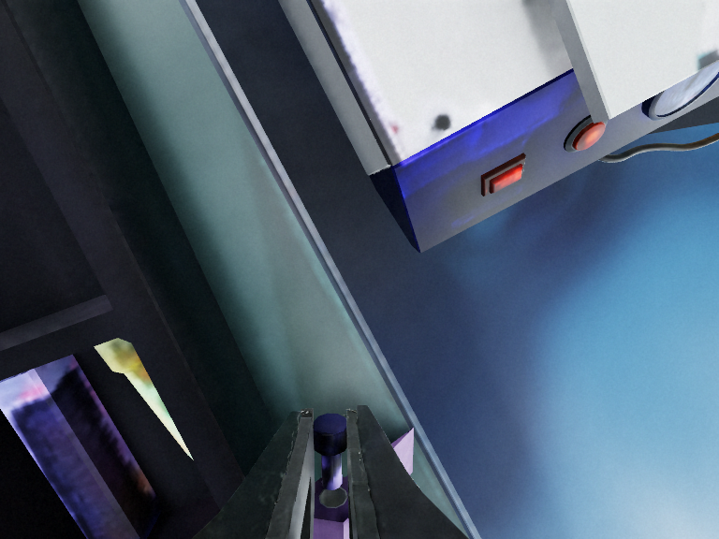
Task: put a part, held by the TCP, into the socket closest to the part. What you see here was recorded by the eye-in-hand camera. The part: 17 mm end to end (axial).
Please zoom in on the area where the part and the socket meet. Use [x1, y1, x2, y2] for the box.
[270, 399, 410, 539]
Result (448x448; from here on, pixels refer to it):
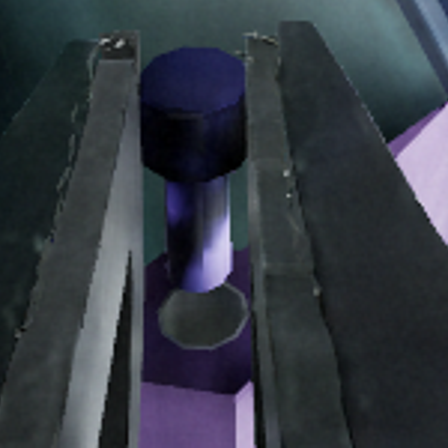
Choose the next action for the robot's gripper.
Move the part 1.9 mm toward the camera. Then guide it straight in.
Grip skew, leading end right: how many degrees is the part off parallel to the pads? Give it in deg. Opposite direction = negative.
0
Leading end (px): (198, 273)
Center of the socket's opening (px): (203, 313)
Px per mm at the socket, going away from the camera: 10.3
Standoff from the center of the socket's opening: 1.9 mm
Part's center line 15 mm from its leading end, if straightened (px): (195, 99)
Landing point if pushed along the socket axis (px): (199, 294)
